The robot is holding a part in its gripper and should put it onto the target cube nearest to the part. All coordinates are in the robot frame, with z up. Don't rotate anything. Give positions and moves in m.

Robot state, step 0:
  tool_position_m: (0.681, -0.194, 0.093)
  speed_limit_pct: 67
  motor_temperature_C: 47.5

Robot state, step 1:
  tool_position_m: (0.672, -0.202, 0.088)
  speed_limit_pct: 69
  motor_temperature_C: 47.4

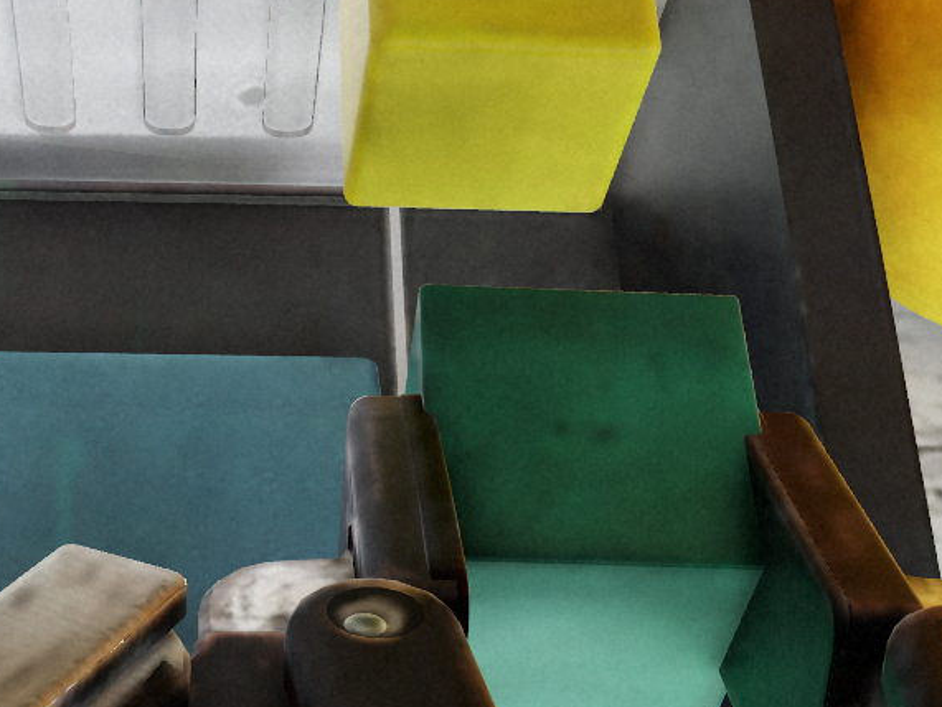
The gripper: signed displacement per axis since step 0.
(-0.009, -0.008, -0.005)

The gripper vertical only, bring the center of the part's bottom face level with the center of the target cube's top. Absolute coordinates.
(0.672, -0.202, 0.059)
